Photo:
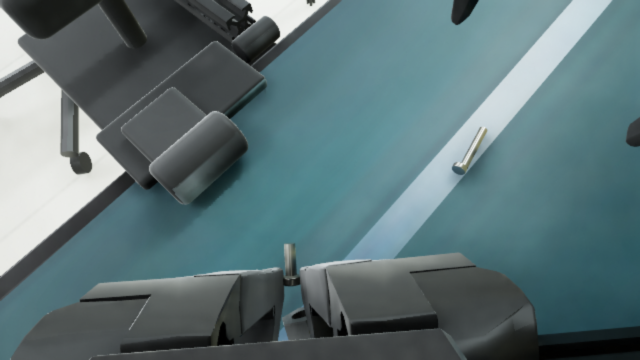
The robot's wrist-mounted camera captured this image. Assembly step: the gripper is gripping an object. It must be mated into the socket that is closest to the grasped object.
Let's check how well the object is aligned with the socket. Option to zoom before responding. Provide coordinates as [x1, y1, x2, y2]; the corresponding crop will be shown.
[240, 240, 350, 350]
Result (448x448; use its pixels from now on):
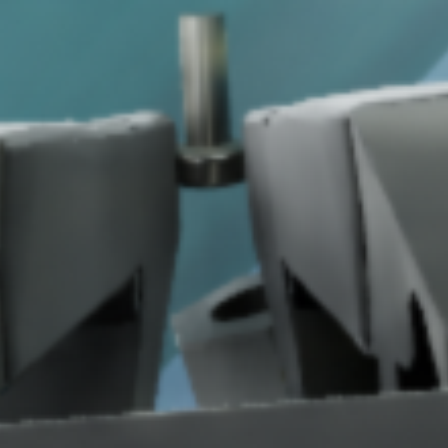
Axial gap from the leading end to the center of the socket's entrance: 10.9 mm
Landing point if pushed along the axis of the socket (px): (250, 301)
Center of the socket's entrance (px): (252, 300)
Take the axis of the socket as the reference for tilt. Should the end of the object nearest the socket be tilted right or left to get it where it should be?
right
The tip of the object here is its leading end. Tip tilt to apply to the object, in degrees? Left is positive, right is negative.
-14°
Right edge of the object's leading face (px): (251, 177)
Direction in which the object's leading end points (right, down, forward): [0.05, 1.00, 0.00]
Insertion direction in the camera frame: [0.30, 0.95, 0.02]
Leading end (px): (212, 180)
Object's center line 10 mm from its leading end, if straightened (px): (176, 69)
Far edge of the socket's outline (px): (248, 288)
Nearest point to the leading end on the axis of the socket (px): (214, 180)
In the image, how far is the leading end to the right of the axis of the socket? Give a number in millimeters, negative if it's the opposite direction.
-0.2
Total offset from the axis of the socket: 0.2 mm
